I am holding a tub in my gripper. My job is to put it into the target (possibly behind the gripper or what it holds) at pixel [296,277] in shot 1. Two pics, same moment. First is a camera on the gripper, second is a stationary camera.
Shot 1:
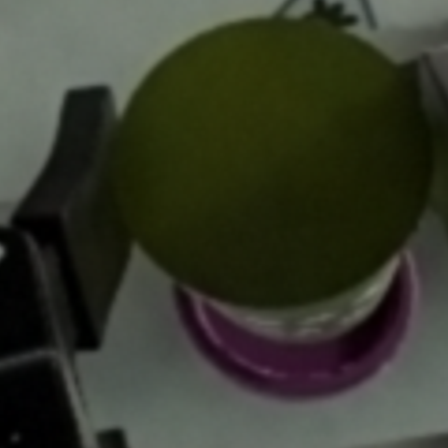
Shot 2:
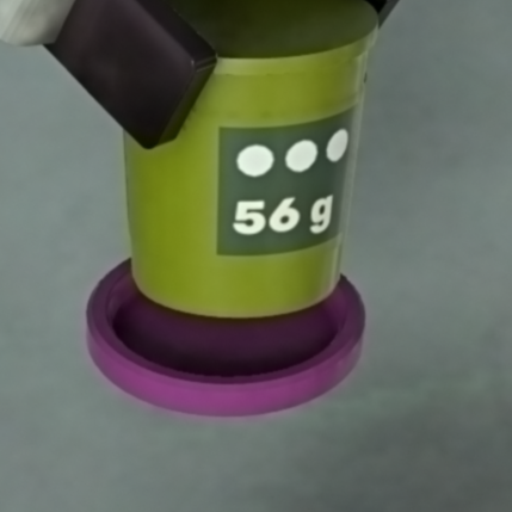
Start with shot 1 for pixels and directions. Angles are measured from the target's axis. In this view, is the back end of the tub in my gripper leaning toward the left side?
Yes
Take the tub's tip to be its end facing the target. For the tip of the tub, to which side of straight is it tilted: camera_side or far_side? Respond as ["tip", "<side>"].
["tip", "far_side"]
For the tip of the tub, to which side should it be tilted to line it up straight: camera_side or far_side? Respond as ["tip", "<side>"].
["tip", "camera_side"]
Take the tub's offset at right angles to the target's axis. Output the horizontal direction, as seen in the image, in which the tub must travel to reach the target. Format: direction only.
right
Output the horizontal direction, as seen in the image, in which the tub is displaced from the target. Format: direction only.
left
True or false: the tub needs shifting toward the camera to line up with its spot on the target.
True
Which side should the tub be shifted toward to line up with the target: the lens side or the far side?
the lens side
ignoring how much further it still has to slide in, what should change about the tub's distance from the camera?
make it closer
